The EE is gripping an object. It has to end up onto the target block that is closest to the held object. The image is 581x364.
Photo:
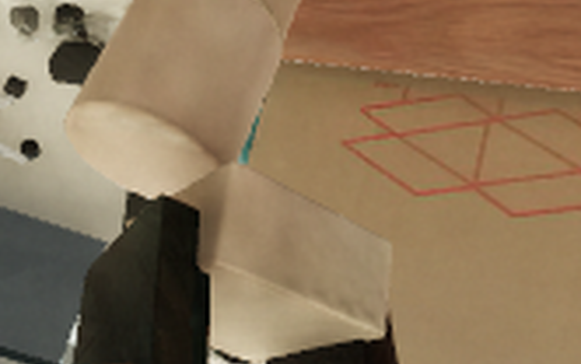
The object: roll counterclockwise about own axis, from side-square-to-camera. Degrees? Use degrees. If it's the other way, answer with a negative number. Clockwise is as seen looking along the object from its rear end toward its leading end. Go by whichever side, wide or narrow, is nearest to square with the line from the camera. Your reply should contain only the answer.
-33
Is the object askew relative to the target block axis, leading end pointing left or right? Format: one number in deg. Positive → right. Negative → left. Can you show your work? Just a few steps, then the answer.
Leading end at [254, 230]
10 mm back along its center line: [243, 291]
If it were straight, that would be at [232, 288]
The difference has a component of 11.1 px right
At about 6.84 px/mm, that's 11.1 / 6.84 = 1.6 mm
Its rear end leans asin(1.6 / 10) = 9° that way, so its leading end points left
Answer: -9
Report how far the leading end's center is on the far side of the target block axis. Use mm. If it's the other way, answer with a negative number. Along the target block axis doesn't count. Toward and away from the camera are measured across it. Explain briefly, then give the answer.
Leading end at [254, 230], target block at [143, 160]
Gap along the axis ≈ 7.9 mm
Pushed straight on, it lands at [270, 187]
Its miss has a component of 26.3 px closer to the camera
Scale that way ≈ 2.88 px/mm
Offset = 26.3 / 2.88 = 9.1 mm
Answer: -9.1
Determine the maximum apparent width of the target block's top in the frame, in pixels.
177
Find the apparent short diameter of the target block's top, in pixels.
78
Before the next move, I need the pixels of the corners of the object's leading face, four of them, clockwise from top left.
[125, 220], [233, 154], [395, 240], [270, 284]
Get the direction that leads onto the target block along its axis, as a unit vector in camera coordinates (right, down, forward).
[0.32, -0.84, 0.44]
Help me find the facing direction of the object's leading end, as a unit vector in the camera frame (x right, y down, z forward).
[0.16, -0.87, 0.46]
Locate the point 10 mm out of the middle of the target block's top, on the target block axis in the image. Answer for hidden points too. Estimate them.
[119, 211]
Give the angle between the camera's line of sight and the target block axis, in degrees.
63
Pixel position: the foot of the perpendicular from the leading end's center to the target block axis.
[124, 200]
